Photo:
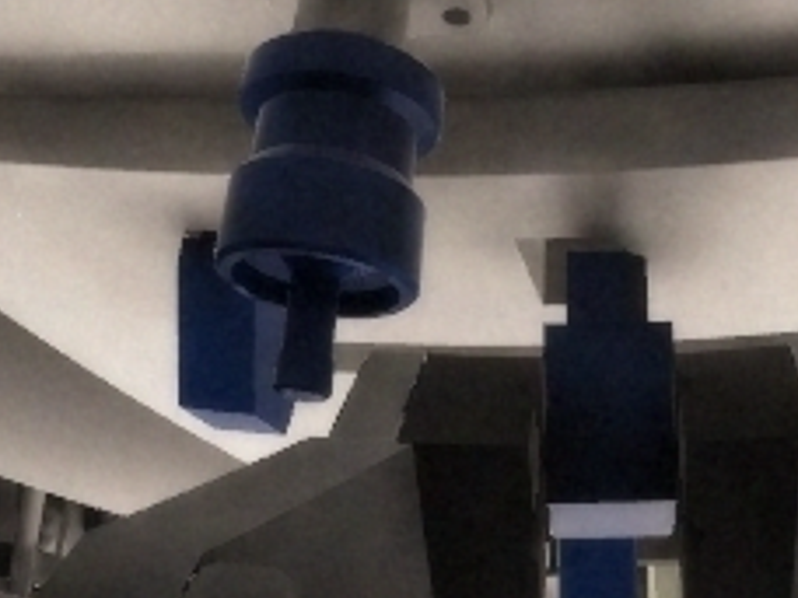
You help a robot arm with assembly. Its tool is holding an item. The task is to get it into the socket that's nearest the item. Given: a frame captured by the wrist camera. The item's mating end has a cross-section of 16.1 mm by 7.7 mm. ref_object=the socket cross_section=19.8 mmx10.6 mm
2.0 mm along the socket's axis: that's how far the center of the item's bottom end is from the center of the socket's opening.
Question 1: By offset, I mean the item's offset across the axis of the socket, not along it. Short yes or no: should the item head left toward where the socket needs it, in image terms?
Yes

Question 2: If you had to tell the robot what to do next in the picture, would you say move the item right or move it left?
I'd say move it left.

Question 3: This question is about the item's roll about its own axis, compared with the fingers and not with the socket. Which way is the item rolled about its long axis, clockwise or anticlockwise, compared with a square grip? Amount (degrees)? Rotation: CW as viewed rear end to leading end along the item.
1 degree clockwise

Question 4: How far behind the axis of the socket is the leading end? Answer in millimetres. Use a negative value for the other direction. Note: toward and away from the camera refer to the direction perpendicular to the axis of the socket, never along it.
-3

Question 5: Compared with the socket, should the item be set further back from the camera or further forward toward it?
Further back

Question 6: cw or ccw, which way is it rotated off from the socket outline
cw

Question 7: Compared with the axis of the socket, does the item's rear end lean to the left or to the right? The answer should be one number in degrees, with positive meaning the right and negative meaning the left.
0

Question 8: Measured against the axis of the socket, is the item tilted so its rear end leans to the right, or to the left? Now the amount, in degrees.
0 degrees

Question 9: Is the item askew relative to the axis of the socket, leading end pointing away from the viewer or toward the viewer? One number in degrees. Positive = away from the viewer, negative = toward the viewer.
+2
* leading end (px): x=607, y=282
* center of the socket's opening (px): x=579, y=274
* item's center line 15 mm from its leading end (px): x=609, y=419
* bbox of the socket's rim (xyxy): [517, 238, 633, 305]
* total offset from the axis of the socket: 4 mm
